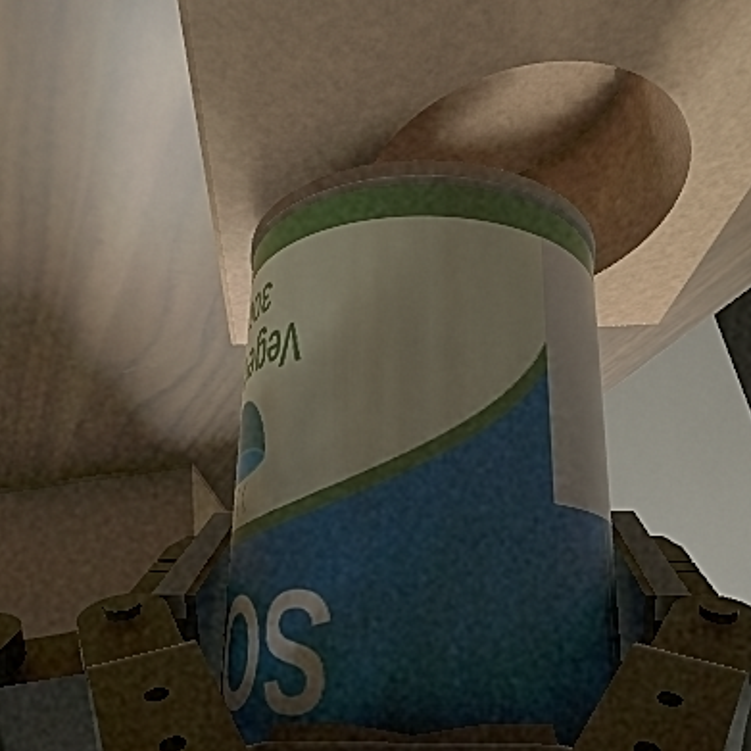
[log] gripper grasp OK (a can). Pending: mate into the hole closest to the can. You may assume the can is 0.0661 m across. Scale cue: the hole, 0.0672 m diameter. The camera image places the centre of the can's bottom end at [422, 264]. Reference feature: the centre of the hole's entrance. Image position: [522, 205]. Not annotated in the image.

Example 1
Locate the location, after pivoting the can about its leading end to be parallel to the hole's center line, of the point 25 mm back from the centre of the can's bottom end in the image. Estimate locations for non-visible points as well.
[441, 372]

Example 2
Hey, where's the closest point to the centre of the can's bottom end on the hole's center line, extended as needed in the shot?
[534, 248]

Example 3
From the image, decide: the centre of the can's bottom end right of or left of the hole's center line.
left

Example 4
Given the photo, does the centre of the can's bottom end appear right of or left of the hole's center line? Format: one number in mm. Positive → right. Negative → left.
-22.0

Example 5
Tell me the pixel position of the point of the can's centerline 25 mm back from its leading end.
[421, 383]

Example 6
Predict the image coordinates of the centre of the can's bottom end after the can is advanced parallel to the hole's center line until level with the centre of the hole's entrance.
[414, 219]

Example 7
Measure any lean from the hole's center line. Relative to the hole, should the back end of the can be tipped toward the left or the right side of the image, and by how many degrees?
Toward the right side, 9.9 degrees

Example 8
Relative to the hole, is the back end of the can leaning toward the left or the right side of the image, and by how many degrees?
Toward the left side, 9.9 degrees

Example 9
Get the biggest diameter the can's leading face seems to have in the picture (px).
342

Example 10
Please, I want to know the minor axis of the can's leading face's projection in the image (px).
173

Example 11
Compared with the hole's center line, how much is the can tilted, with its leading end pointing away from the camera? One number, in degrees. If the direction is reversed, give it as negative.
-7.8

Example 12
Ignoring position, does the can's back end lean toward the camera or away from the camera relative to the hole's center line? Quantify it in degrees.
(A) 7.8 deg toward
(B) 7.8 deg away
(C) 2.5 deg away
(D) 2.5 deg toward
B

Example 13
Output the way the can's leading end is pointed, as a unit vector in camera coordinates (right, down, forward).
[0.01, -0.95, 0.31]

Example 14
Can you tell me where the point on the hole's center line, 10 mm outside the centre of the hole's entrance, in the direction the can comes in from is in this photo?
[532, 243]

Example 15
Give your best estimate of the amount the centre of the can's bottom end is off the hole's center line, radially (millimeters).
22.3

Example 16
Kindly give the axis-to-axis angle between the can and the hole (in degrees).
12.6
